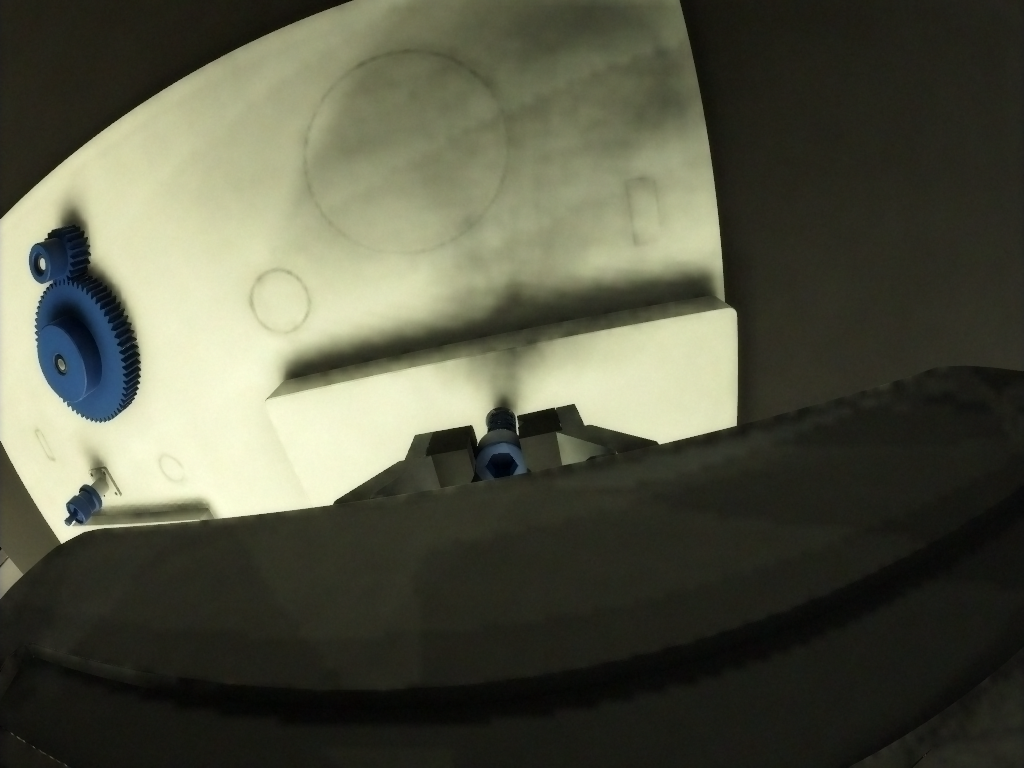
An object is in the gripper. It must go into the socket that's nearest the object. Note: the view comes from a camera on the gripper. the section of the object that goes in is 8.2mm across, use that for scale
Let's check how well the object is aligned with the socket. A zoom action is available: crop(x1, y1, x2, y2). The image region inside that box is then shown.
crop(430, 350, 560, 480)
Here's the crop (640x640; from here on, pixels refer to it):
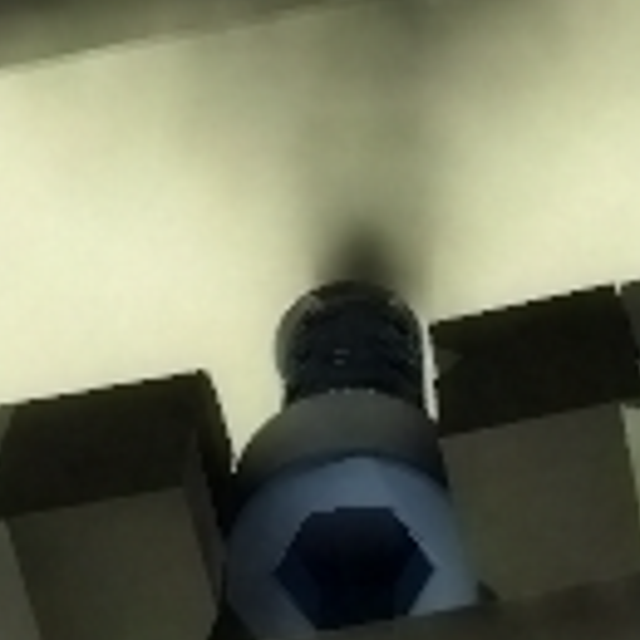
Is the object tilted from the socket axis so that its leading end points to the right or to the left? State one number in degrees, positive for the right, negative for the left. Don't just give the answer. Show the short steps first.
Leading end at (354, 354)
20 mm back along its center line: (350, 499)
If it were straight, that would be at (351, 543)
The difference has a component of 1.4 px to the left
At about 19.38 px/mm, that's 1.4 / 19.38 = 0.1 mm
Its rear end leans asin(0.1 / 20) = 0° that way
So: 0
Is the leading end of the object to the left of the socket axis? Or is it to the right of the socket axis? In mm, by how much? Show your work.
Leading end at (354, 354), socket at (349, 350)
Gap along the axis ≈ 3.6 mm
Pushed straight in, it lands at (354, 325)
Its miss has a component of 4.6 px to the right
Scale that way ≈ 16.43 px/mm
Offset = 4.6 / 16.43 = 0.3 mm
So: Right, 0.3 mm
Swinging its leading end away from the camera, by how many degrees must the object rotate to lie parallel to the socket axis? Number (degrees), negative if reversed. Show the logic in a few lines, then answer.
Leading end at (354, 354)
20 mm back along its center line: (350, 499)
If it were straight, that would be at (351, 543)
The difference has a component of 41.9 px nearer to the camera
At about 16.11 px/mm, that's 41.9 / 16.11 = 2.6 mm
Its rear end leans asin(2.6 / 20) = 7° that way, so its leading end points further from the camera
So: -7
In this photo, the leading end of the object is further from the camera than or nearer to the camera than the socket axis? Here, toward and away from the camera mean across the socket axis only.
Nearer
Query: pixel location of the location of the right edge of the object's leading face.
(424, 356)
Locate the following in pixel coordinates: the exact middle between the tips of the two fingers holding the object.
(350, 462)
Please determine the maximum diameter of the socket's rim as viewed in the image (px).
148 px
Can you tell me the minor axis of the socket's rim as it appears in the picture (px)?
129 px
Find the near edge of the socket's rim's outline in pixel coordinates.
(351, 284)
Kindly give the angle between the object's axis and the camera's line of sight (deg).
22 degrees
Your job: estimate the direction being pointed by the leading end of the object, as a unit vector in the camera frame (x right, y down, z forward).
[-0.01, -0.30, 0.95]
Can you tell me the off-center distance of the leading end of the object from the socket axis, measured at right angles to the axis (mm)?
1.8 mm
